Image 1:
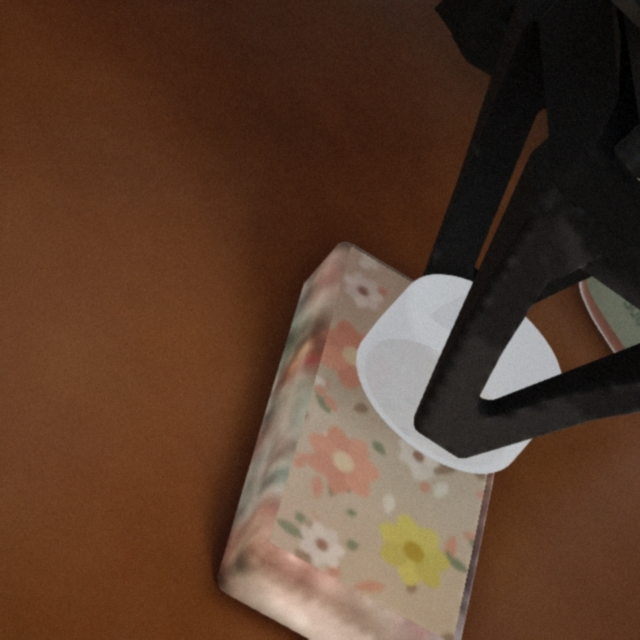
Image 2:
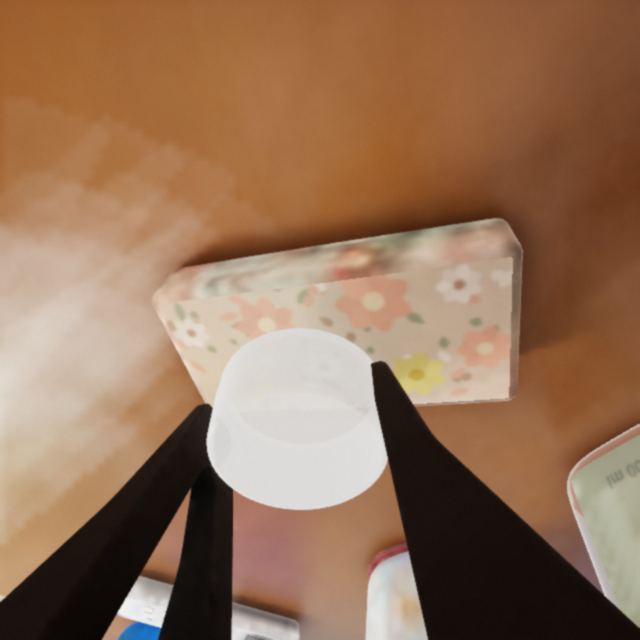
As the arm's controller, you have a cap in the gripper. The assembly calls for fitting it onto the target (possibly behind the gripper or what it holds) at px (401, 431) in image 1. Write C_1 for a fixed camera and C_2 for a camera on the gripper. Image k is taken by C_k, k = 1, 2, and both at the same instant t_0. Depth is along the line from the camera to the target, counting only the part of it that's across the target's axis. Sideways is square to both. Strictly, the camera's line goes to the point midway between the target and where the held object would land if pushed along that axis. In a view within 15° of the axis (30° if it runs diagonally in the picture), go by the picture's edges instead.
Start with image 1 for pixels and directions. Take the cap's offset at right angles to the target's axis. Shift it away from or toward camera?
Away

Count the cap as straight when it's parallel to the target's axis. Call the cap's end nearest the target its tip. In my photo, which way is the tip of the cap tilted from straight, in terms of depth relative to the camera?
Toward the camera

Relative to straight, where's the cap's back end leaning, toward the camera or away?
It's leaning away from the camera.

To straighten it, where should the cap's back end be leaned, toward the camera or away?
It should be leaned toward the camera.
